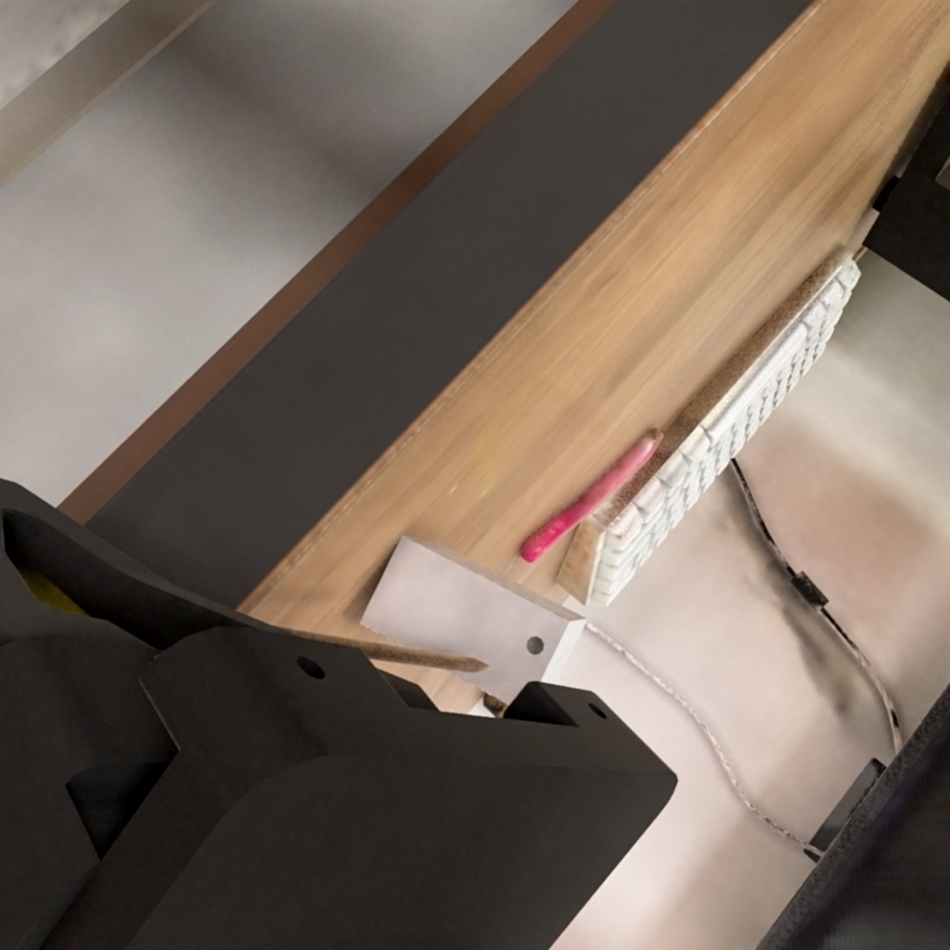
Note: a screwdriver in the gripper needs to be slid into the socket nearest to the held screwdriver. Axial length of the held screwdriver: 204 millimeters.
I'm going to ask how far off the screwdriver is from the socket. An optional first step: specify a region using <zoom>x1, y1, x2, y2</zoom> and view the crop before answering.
<zoom>430, 580, 590, 740</zoom>
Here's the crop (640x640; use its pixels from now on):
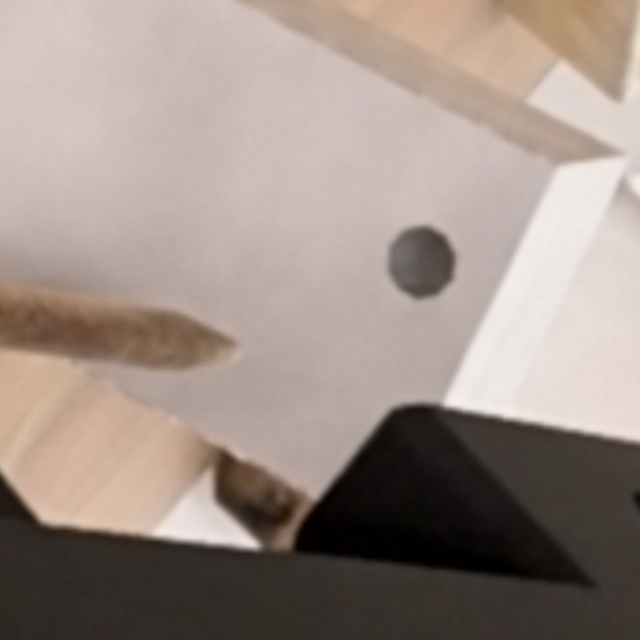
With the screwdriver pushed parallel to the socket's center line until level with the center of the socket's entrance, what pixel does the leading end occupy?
(299, 329)
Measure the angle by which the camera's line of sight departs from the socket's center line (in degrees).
10°
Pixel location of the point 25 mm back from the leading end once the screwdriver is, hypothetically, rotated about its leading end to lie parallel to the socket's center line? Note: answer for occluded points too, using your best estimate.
(148, 375)
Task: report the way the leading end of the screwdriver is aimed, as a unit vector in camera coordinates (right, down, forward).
[0.52, 0.24, 0.82]
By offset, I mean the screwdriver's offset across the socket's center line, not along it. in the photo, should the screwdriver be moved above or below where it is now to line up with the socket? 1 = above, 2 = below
1
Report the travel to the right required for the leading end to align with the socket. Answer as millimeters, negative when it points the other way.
9
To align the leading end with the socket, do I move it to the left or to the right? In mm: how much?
Right, 9 mm
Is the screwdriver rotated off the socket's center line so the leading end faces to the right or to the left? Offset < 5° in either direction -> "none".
Right
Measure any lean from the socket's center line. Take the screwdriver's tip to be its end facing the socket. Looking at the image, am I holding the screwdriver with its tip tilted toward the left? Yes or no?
No
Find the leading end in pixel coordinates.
(232, 350)
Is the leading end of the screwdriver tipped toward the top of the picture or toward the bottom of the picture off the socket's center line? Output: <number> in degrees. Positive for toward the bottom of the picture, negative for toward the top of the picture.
8
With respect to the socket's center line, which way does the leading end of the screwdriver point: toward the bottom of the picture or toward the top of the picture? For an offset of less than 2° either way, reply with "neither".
Down
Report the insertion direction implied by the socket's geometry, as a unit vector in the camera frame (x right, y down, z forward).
[0.23, 0.13, 0.97]
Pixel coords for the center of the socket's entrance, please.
(421, 262)
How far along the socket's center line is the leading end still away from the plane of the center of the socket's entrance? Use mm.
Unclear from nearly end-on: roughly 19 to 50 mm. A look from the side would settle it.
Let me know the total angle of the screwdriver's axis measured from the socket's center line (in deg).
20°
